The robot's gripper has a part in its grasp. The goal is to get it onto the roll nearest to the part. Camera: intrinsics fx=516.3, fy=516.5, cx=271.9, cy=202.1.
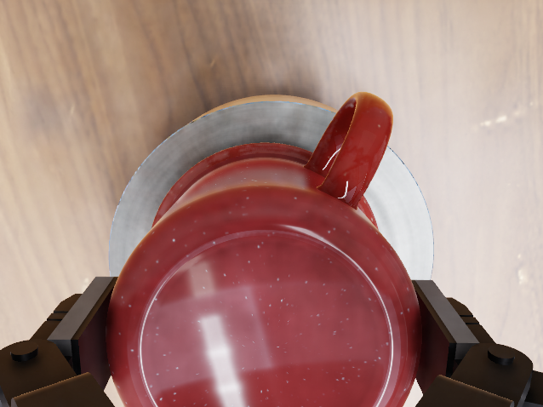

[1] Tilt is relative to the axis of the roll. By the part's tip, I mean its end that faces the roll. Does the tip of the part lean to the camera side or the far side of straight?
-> It leans to the far side, by 4°.

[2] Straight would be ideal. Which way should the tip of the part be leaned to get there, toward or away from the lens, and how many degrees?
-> Toward the lens, 4°

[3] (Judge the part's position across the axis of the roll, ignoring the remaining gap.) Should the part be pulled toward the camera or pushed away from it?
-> pushed

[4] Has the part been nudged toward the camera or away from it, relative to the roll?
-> Toward it

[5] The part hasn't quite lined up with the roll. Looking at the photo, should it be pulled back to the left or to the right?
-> It should be pulled back to the right.

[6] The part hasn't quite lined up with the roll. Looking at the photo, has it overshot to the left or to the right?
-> It has overshot to the left.

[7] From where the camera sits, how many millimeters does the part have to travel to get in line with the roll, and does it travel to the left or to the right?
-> 2.4 mm, to the right
